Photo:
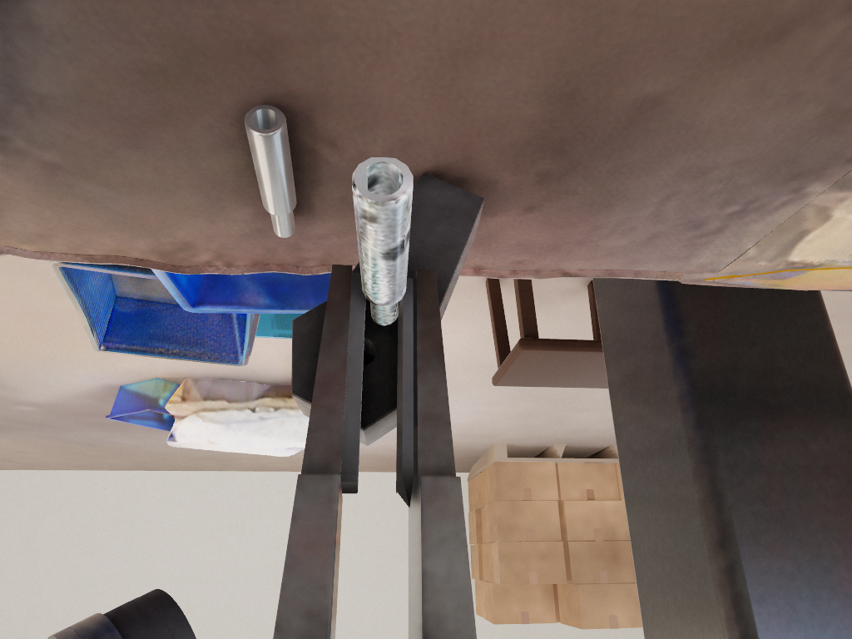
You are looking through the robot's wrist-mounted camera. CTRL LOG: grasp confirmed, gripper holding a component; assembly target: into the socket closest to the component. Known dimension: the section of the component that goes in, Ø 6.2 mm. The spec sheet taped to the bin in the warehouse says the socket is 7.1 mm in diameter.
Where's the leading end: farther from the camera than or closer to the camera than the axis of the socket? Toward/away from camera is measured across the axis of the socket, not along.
Farther

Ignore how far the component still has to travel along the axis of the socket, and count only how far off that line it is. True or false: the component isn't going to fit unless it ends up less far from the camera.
True

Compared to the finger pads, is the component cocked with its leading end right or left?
Right

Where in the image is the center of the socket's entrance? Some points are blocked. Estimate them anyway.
(360, 351)

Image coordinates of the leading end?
(384, 313)

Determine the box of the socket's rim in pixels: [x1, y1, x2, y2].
[345, 337, 375, 366]

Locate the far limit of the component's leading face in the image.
(383, 301)

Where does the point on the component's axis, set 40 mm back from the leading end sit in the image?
(383, 215)

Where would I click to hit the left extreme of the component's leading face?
(371, 315)

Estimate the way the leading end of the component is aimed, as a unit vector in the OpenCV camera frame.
[-0.06, 0.38, 0.92]

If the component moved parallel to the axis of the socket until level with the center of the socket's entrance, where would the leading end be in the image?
(385, 321)
